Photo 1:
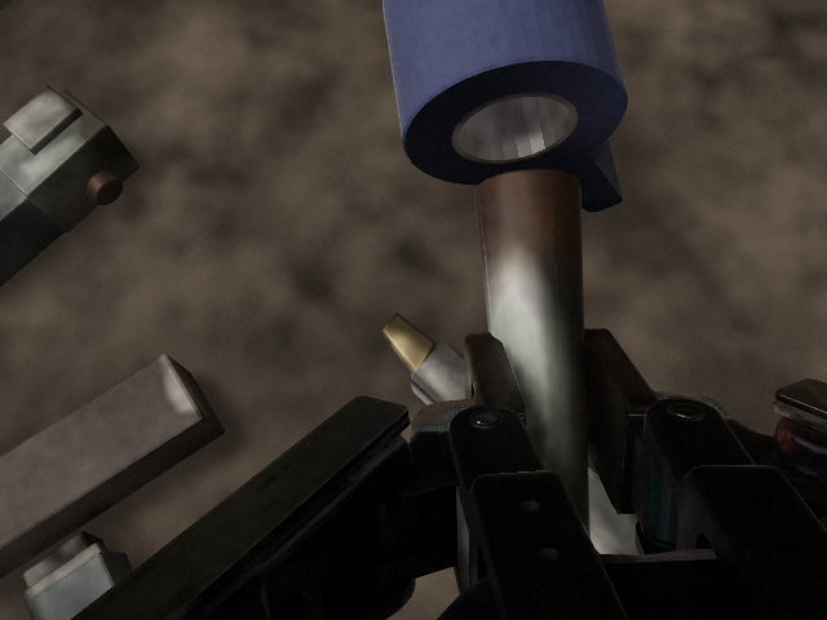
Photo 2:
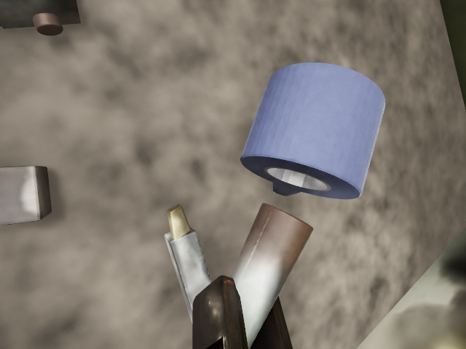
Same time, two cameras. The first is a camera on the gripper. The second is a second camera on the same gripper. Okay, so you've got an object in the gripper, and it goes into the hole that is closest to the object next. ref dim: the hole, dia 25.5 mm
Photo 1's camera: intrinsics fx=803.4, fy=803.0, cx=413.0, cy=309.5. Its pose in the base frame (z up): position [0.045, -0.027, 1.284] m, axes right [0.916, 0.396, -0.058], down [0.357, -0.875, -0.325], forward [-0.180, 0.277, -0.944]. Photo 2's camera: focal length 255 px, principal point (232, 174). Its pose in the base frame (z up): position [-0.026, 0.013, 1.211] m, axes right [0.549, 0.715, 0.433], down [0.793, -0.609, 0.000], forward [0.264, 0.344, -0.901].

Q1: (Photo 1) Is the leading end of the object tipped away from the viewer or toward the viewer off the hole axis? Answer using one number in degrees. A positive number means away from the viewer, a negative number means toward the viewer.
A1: -5

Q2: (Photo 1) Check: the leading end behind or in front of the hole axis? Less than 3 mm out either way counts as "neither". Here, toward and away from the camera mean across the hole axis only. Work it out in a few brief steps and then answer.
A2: Photo 1: leading end at (526, 188), hole at (514, 130)
Photo 2: leading end at (287, 215), hole at (296, 179)
Let g be the gap along the axis, d the offset away from photo 1's camera, and s the offset to the right in photo 1
s ≈ 0.1 mm
In photo 1 it looks 12.6 mm out along the axis: 0.86 g + 0.51 d = 12.6
In photo 2 it looks 0.9 mm across the axis (right is positive): -0.48 d + 0.88 s = 0.9
Solving: g = 15.7 mm, d = -1.7 mm
Answer: neither

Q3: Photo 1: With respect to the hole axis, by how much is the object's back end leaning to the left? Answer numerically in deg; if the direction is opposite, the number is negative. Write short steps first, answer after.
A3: Leading end at (526, 188)
50 mm back along its center line: (541, 421)
If it were straight, that would be at (572, 415)
The difference has a component of 31.6 px to the left
At about 5.1 px/mm, that's 31.6 / 5.1 = 6.2 mm
Its back end leans asin(6.2 / 50) = 7° that way, so its leading end points to the right
Answer: 7
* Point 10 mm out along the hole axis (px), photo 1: (522, 169)
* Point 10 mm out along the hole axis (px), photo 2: (289, 201)
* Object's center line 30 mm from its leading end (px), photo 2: (254, 283)
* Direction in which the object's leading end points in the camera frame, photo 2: [0.46, -0.88, 0.11]
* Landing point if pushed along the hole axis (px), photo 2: (298, 179)
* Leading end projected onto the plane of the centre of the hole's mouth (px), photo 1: (514, 126)

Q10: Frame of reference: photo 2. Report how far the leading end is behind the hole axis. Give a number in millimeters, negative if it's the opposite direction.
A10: -1.3
